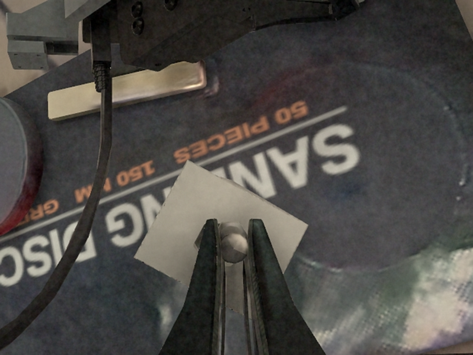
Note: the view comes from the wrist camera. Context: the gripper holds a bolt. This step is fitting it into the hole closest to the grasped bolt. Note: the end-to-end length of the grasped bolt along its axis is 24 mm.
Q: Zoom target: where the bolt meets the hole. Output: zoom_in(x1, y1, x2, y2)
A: zoom_in(170, 170, 310, 310)
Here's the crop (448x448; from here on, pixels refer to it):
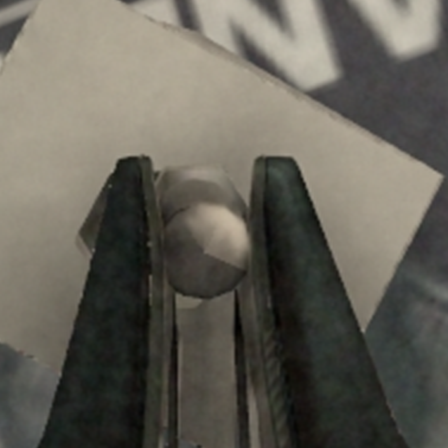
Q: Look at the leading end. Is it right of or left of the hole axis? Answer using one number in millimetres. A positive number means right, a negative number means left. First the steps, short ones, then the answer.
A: Leading end at (193, 211), hole at (154, 239)
Gap along the axis ≈ 7.0 mm
Pushed straight in, it lands at (190, 207)
Its miss has a component of 35.9 px right
Scale that way ≈ 9.03 px/mm
Offset = 35.9 / 9.03 = 4.0 mm
So: 4.0
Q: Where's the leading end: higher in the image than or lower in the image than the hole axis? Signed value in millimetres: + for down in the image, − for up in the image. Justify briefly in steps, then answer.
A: Leading end at (193, 211), hole at (154, 239)
Gap along the axis ≈ 7.0 mm
Pushed straight in, it lands at (190, 207)
Its miss has a component of 32.1 px up in the image
Scale that way ≈ 9.09 px/mm
Offset = 32.1 / 9.09 = 3.5 mm
So: -3.5
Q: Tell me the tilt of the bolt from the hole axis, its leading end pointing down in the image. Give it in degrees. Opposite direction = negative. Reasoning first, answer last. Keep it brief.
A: Leading end at (193, 211)
20 mm back along its center line: (204, 246)
If it were straight, that would be at (204, 225)
The difference has a component of 20.7 px down in the image
At about 10.85 px/mm, that's 20.7 / 10.85 = 1.9 mm
Its tail end leans asin(1.9 / 20) = 5° that way, so its leading end points up in the image
So: -5
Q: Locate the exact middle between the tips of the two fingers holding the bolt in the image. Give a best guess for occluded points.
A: (196, 202)
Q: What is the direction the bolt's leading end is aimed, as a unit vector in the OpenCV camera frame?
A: [-0.07, -0.03, 1.00]
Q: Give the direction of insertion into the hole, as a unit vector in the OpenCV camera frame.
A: [-0.06, 0.06, 1.00]
